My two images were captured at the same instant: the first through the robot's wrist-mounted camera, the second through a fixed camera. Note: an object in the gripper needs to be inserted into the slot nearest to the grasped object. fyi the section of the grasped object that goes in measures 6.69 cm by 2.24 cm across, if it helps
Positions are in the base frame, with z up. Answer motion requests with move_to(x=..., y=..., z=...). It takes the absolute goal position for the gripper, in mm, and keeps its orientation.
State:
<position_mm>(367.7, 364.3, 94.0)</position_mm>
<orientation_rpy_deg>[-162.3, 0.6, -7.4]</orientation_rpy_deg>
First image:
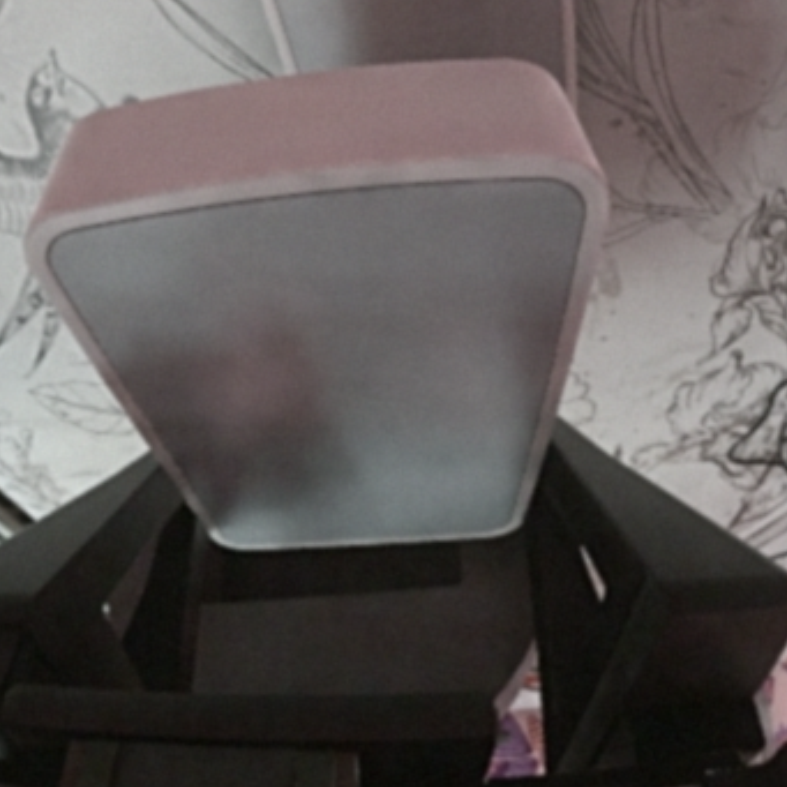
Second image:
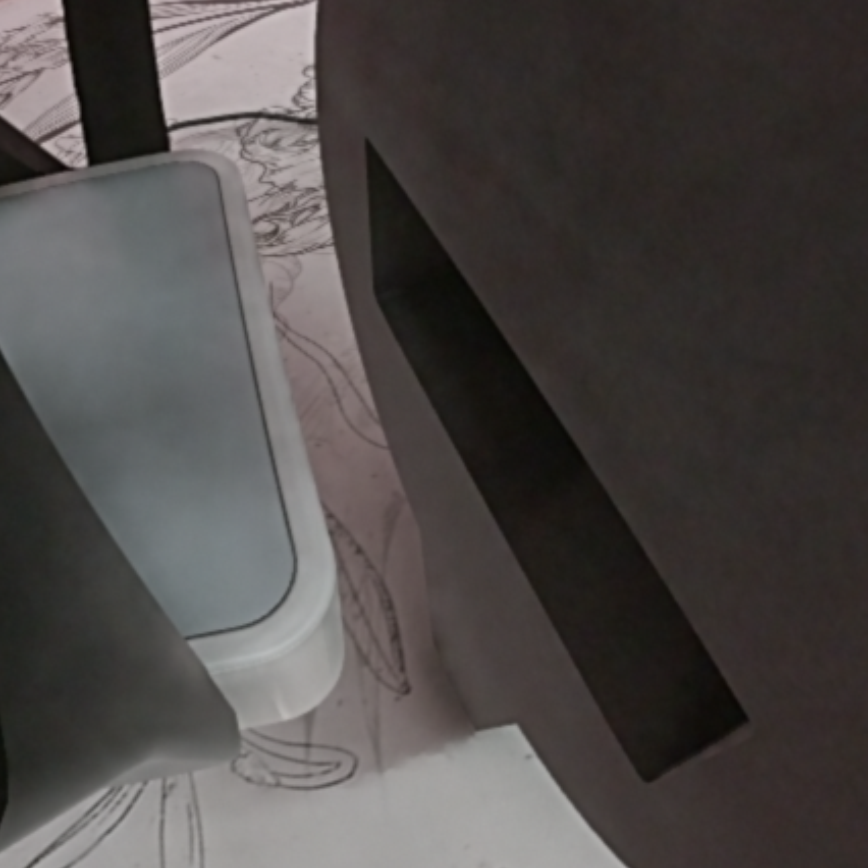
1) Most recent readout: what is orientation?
[-162.3, 0.6, -7.4]

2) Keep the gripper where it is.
move_to(x=367.7, y=364.3, z=94.0)
